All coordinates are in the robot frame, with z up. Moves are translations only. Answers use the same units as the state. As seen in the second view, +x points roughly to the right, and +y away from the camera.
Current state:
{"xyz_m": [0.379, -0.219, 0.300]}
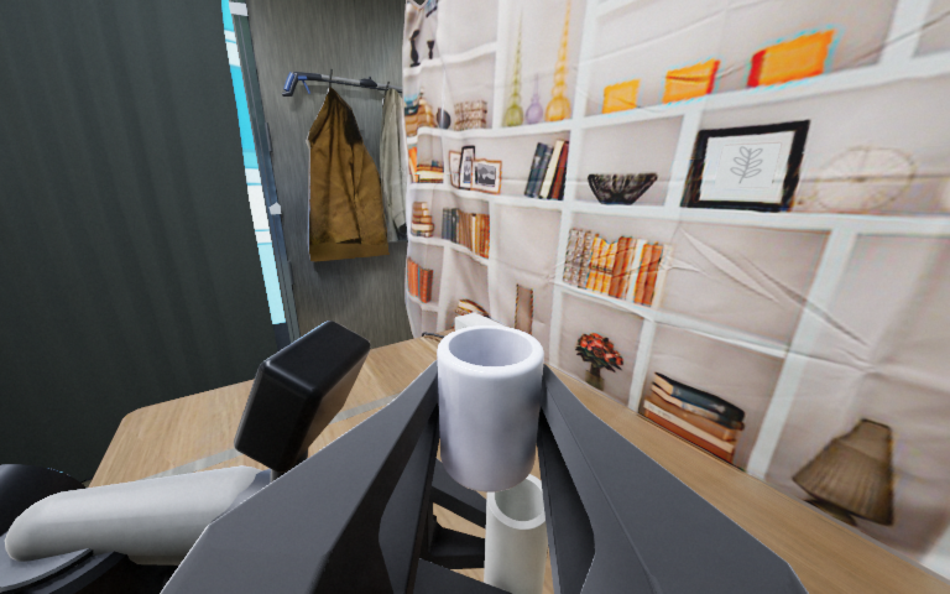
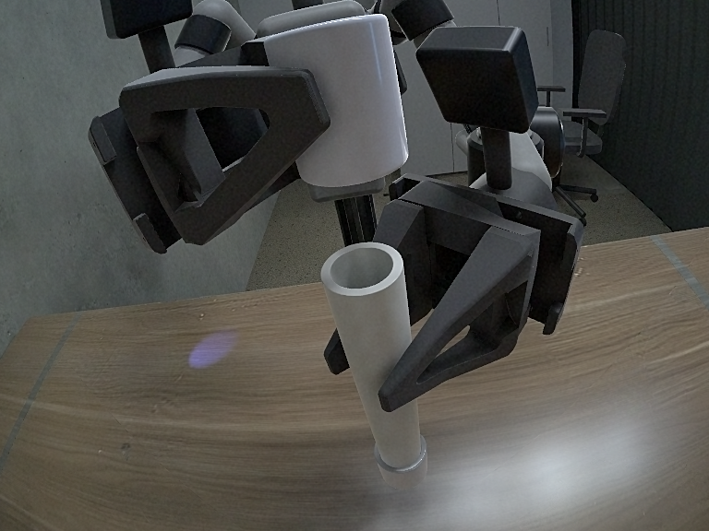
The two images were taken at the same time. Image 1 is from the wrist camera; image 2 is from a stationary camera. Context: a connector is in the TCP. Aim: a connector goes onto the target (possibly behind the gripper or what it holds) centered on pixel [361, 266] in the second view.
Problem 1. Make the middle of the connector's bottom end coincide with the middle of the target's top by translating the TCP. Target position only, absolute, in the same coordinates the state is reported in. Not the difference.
[0.377, -0.234, 0.272]

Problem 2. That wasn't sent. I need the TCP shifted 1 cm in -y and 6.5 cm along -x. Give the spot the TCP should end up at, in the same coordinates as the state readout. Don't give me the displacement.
[0.314, -0.229, 0.300]
